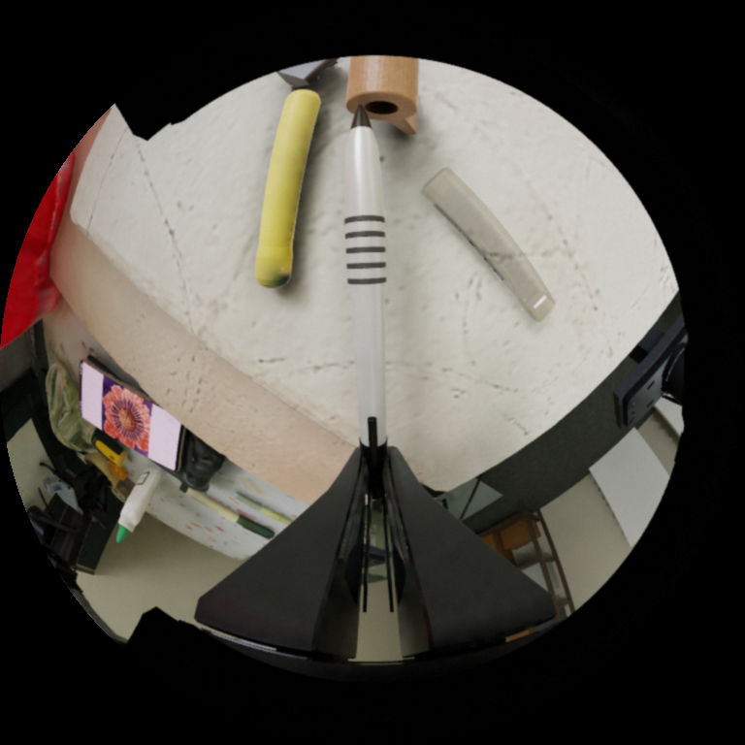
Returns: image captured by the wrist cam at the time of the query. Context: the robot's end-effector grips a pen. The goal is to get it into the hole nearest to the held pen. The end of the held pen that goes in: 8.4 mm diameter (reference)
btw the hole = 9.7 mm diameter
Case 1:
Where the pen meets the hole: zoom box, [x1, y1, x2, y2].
[290, 60, 420, 190]
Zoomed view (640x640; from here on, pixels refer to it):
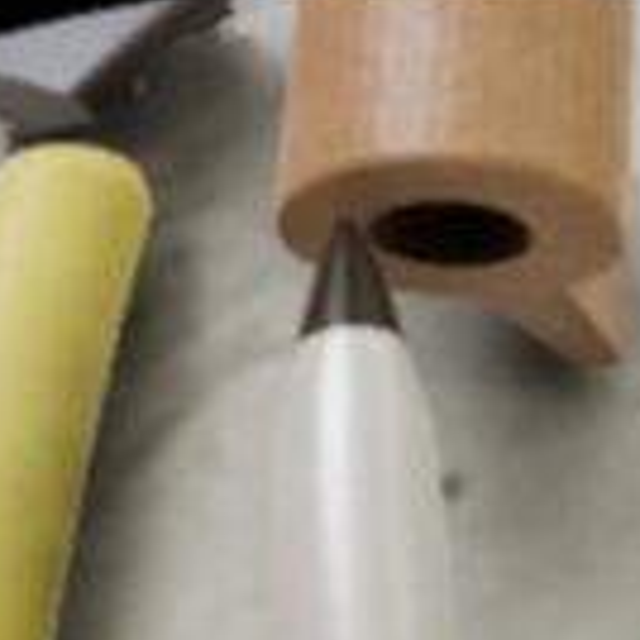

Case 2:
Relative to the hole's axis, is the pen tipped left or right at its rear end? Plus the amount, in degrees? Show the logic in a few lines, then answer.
Leading end at [346, 219]
20 mm back along its center line: [355, 503]
If it were straight, that would be at [323, 514]
The difference has a component of 32.6 px right
At about 18.75 px/mm, that's 32.6 / 18.75 = 1.7 mm
Its rear end leans asin(1.7 / 20) = 5° that way, so its leading end points left
Final answer: Right, 5 deg

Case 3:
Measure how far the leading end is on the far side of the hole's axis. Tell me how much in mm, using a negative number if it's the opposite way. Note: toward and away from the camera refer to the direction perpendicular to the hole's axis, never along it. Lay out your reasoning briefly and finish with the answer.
Leading end at [346, 219], hole at [449, 235]
Gap along the axis ≈ 1.6 mm
Pushed straight in, it lands at [348, 197]
Its miss has a component of 32.0 px toward the camera
Scale that way ≈ 6.93 px/mm
Offset = 32.0 / 6.93 = 4.6 mm
Final answer: -4.6
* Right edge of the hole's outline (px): [533, 243]
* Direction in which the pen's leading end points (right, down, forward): [-0.03, -0.90, -0.43]
